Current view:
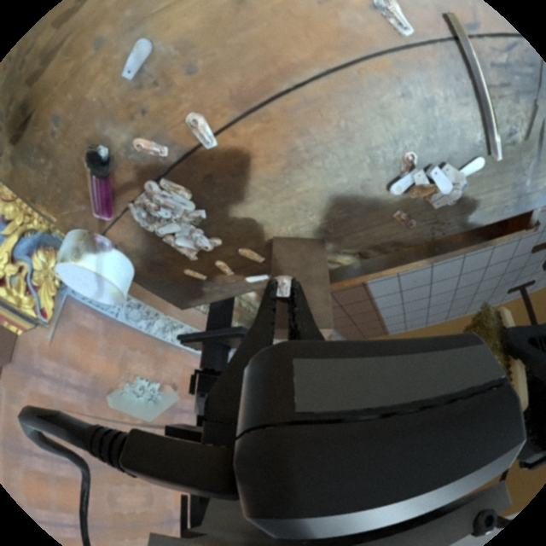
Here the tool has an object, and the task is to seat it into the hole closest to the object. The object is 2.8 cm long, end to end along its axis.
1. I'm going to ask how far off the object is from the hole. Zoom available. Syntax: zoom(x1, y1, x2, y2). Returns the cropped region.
zoom(230, 240, 330, 340)
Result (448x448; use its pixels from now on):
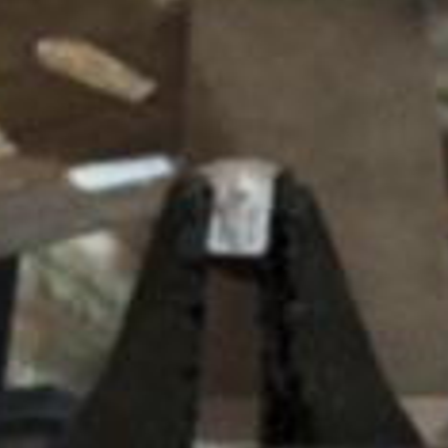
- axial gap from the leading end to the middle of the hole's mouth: 24.4 mm
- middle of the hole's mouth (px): (246, 268)
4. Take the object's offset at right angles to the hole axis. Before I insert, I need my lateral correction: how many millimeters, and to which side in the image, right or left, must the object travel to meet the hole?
2.4 mm, right
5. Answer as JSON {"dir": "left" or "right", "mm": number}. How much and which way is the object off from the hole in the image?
{"dir": "left", "mm": 2.4}
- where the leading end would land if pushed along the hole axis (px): (226, 317)
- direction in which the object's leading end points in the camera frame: [0.00, 0.46, 0.89]
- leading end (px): (233, 250)
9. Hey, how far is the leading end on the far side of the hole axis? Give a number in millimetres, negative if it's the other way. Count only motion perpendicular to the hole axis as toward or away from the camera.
-9.3
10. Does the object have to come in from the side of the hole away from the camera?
No
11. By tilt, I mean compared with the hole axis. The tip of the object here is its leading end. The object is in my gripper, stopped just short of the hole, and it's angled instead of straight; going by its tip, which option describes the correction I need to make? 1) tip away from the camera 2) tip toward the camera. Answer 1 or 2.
2
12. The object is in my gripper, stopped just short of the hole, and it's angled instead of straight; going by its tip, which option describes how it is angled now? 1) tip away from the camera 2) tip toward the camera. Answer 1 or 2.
1
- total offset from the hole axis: 9.6 mm
